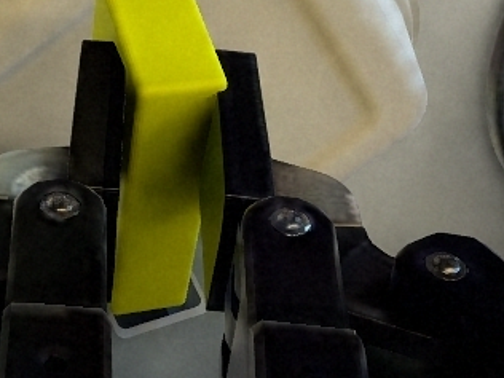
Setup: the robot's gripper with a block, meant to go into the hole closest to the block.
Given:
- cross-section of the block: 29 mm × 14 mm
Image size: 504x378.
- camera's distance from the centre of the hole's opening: 23.4 cm
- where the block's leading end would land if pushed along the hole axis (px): (129, 254)
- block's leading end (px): (130, 247)
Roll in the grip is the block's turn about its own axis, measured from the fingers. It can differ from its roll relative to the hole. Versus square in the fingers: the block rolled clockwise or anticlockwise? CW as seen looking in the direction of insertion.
anticlockwise
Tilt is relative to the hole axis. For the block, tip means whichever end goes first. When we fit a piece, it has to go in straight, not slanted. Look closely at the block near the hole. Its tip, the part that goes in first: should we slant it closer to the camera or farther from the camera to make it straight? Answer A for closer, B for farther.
B
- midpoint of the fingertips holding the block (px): (161, 97)
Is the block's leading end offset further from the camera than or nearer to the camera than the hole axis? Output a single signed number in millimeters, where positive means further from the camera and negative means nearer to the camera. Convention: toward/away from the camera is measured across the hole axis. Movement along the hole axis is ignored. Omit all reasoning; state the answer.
-1.5
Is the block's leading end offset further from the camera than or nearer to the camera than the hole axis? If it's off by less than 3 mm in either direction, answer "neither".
neither
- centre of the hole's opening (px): (130, 247)
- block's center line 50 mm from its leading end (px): (155, 58)
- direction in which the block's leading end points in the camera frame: [-0.07, 0.72, 0.69]
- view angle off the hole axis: 33.0°
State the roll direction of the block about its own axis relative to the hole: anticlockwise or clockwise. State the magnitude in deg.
clockwise, 8.6°
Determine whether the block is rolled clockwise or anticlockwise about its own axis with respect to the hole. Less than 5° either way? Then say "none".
clockwise
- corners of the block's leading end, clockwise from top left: (78, 192), (148, 183), (186, 307), (110, 318)
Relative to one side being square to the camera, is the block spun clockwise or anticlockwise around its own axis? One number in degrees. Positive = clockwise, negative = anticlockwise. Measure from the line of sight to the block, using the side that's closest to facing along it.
-19.3
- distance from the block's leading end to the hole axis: 1.5 mm
